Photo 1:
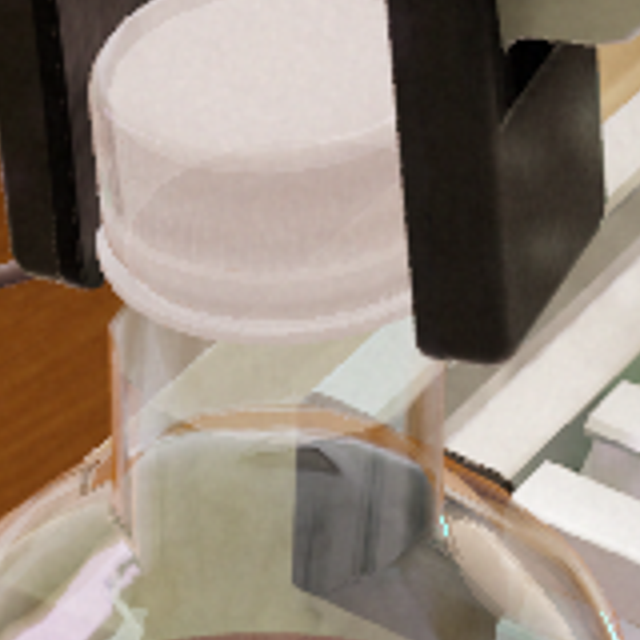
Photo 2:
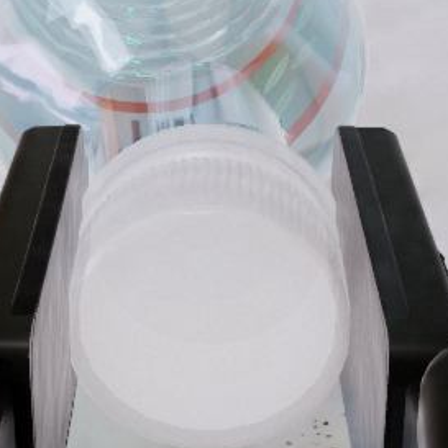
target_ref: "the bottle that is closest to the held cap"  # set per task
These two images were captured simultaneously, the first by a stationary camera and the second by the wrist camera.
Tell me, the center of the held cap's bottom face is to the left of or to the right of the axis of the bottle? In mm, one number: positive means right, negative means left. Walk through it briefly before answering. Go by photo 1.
Leading end at (294, 230), bottle at (280, 335)
Gap along the axis ≈ 8.6 mm
Pushed straight on, it lands at (292, 324)
Its miss has a component of 11.0 px right
Scale that way ≈ 13.73 px/mm
Offset = 11.0 / 13.73 = 0.8 mm
Answer: 0.8

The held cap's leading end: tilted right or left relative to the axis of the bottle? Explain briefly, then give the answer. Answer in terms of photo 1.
Leading end at (294, 230)
10 mm back along its center line: (282, 114)
If it were straight, that would be at (297, 118)
The difference has a component of 15.0 px left
At about 14.14 px/mm, that's 15.0 / 14.14 = 1.1 mm
Its tail end leans asin(1.1 / 10) = 6° that way, so its leading end points right
Answer: Right

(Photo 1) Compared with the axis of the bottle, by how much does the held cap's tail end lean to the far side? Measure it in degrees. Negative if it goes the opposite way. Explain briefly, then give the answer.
Leading end at (294, 230)
10 mm back along its center line: (282, 114)
If it were straight, that would be at (297, 118)
The difference has a component of 4.7 px to the far side
At about 8.39 px/mm, that's 4.7 / 8.39 = 0.6 mm
Its tail end leans asin(0.6 / 10) = 3° that way, so its leading end points to the near side
Answer: 3

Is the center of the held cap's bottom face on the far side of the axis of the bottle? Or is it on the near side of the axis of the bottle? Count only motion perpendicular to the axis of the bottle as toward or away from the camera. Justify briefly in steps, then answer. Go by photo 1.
Photo 1: leading end at (294, 230), bottle at (280, 335)
Photo 2: leading end at (208, 246), bottle at (198, 216)
Let g be the gap along the axis, d the offset away from photo 1's camera, and s the offset to the right in photo 1
s ≈ 0.8 mm
In photo 1 it looks 7.5 mm out along the axis: 0.78 g + 0.63 d = 7.5
In photo 2 it looks 3.2 mm out along the axis: 0.52 g - 0.83 d - 0.2 s = 3.2
Solving: g = 8.6 mm, d = 1.3 mm
Answer: Far side
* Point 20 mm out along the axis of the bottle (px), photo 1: (286, 113)
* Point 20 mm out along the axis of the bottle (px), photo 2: (219, 327)
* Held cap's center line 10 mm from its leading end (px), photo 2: (207, 303)
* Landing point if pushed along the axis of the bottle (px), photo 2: (200, 204)
